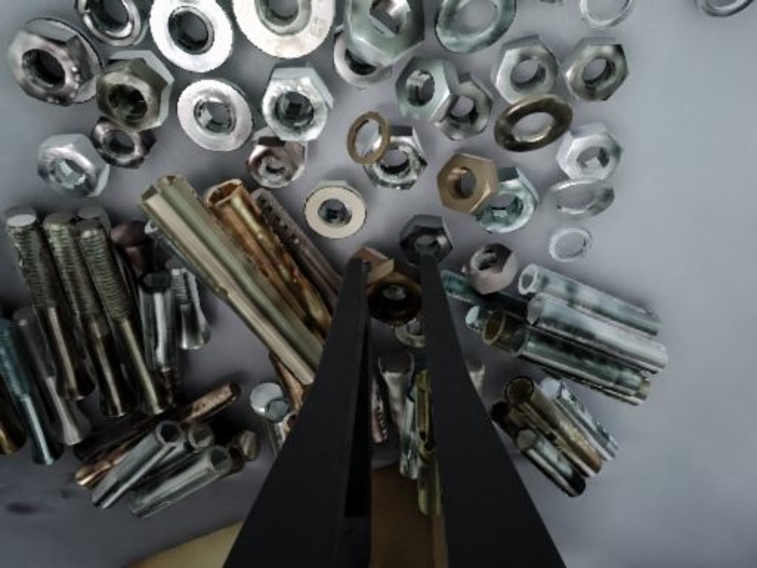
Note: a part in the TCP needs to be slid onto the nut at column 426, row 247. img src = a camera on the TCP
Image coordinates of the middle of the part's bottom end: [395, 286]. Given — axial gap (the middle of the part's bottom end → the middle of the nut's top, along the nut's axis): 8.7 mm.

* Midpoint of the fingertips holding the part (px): [393, 263]
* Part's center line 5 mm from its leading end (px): [395, 296]
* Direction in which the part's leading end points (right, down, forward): [0.03, -0.52, 0.85]
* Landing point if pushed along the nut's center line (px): [395, 265]
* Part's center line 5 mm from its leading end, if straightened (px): [395, 298]

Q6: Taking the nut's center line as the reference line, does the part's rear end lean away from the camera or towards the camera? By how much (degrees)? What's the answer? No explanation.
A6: Towards, 9°

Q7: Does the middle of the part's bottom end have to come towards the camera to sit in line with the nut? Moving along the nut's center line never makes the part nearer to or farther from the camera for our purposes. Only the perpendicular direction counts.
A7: Yes

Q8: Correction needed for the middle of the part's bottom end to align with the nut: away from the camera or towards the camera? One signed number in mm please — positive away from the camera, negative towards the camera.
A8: -5.7
